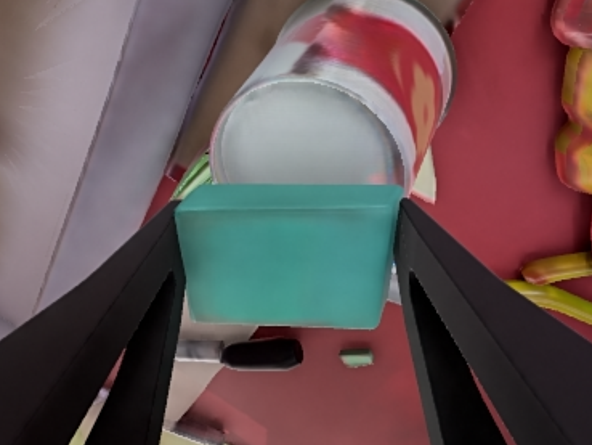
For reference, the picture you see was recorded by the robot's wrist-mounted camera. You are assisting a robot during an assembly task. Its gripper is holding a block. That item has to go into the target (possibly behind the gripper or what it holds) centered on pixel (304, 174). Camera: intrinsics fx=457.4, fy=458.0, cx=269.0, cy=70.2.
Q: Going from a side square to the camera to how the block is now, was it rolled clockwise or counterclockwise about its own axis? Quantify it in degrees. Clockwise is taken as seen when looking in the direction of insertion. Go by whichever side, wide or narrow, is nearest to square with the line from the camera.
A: 1° clockwise
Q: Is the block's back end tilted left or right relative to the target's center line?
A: Right
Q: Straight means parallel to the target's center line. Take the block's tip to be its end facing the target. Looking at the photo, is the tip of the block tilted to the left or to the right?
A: To the left.
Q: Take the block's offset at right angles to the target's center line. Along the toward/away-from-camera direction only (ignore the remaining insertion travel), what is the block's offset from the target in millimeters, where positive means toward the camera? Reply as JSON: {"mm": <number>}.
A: {"mm": -11}
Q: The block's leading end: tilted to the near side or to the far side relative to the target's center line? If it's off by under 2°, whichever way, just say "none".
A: Near side
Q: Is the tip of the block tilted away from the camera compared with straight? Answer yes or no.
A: no
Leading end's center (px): (297, 245)
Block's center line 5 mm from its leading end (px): (297, 263)
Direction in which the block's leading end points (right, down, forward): [0.04, -0.49, 0.87]
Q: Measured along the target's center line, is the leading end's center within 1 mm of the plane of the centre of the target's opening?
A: No
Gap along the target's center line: 13 mm
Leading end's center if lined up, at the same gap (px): (292, 204)
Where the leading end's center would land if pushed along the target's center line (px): (308, 212)
